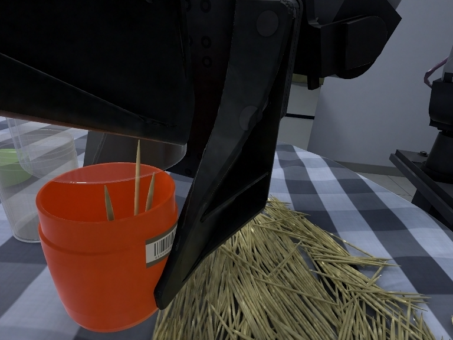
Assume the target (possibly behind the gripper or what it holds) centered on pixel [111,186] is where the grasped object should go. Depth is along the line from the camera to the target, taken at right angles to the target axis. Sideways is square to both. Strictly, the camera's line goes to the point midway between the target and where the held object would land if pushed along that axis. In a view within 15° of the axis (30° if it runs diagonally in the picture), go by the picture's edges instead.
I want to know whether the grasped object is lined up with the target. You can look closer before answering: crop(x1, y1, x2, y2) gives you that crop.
crop(0, 60, 260, 320)
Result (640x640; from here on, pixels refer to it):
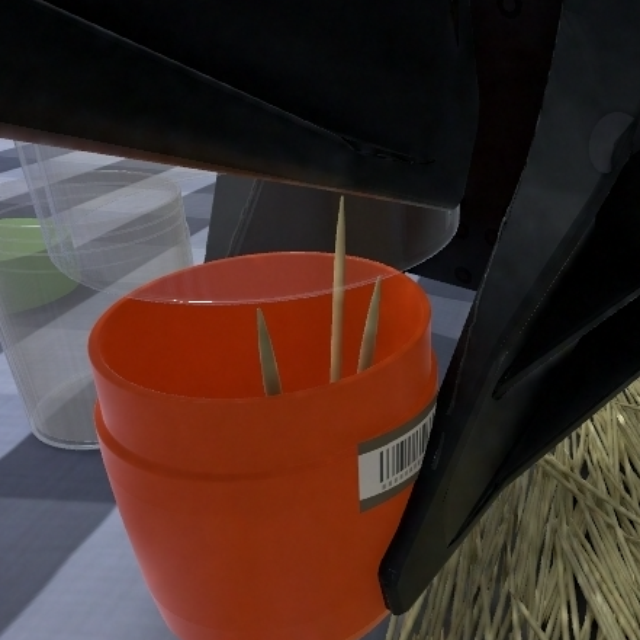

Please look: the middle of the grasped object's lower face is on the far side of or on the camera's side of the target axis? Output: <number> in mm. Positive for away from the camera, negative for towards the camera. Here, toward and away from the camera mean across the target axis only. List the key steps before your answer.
Lower end at (276, 220), target at (274, 310)
Gap along the axis ≈ 14.7 mm
Pushed straight on, it lands at (286, 318)
Its miss has a component of 9.0 px towards the camera
Scale that way ≈ 3.23 px/mm
Offset = 9.0 / 3.23 = 2.8 mm
=> -2.8

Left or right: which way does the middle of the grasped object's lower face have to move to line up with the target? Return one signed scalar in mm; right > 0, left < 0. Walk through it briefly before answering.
Lower end at (276, 220), target at (274, 310)
Gap along the axis ≈ 14.7 mm
Pushed straight on, it lands at (286, 318)
Its miss has a component of 10.4 px right
Scale that way ≈ 7.62 px/mm
Offset = 10.4 / 7.62 = 1.4 mm
=> -1.4

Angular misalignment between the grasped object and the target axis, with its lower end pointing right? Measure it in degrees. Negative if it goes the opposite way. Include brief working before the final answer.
Lower end at (276, 220)
10 mm back along its center line: (266, 146)
If it were straight, that would be at (268, 145)
The difference has a component of 1.6 px left
At about 8.68 px/mm, that's 1.6 / 8.68 = 0.2 mm
Its rear end leans asin(0.2 / 10) = 1° that way, so its lower end points right
=> 1

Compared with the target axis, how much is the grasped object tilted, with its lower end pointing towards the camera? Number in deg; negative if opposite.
0

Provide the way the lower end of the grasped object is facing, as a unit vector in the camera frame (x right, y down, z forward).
[-0.07, 0.90, 0.42]
